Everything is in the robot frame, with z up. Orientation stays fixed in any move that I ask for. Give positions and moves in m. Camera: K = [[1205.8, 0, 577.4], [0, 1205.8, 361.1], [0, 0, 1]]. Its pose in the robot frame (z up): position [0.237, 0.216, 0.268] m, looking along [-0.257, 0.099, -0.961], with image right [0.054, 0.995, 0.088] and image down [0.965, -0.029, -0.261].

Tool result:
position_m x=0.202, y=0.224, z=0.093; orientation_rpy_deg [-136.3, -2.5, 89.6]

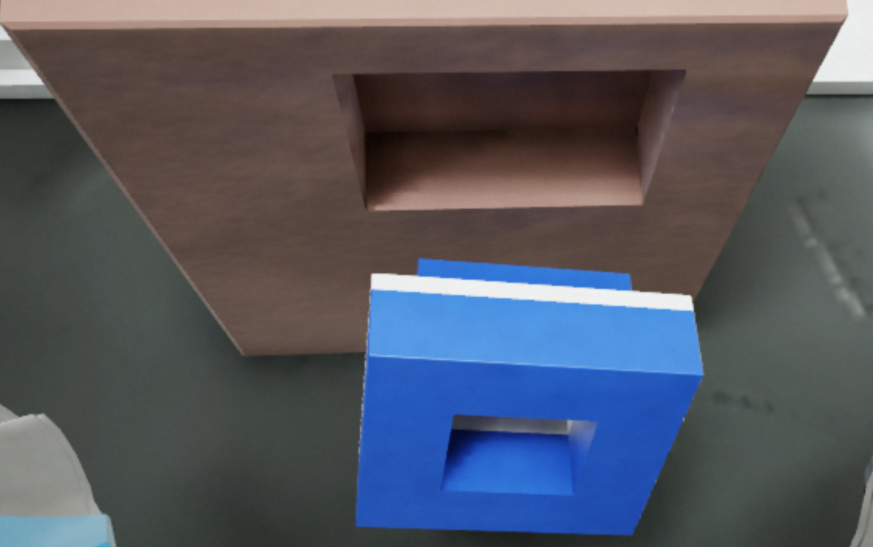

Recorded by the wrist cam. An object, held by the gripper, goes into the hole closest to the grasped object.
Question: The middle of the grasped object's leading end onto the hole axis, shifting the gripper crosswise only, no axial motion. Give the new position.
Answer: x=0.202, y=0.224, z=0.112
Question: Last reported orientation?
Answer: [-136.3, -2.5, 89.6]
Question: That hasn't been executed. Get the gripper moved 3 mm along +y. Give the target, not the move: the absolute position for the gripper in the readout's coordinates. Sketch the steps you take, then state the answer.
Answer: Now at x=0.202, y=0.224, z=0.093
Move by x=0.000, y=0.003, z=0.000
x: 0.202 + 0.000 = 0.202
y: 0.224 + 0.003 = 0.227
z: 0.093 + 0.000 = 0.093
Final answer: x=0.202, y=0.227, z=0.093
